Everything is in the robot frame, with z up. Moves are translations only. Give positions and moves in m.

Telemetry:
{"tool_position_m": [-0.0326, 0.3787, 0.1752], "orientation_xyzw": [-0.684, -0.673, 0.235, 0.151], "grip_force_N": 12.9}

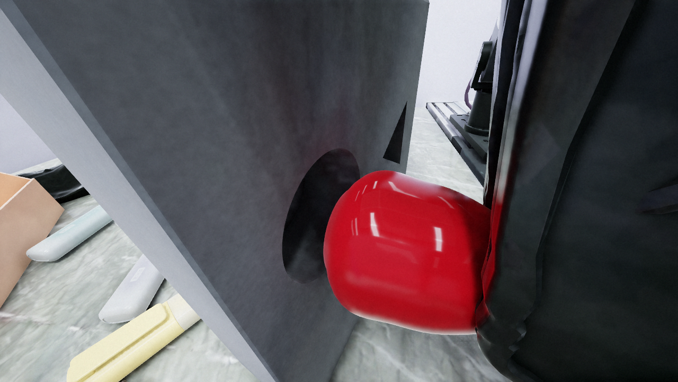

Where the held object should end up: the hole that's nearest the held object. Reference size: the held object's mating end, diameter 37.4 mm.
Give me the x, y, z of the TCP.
[-0.0326, 0.3787, 0.1752]
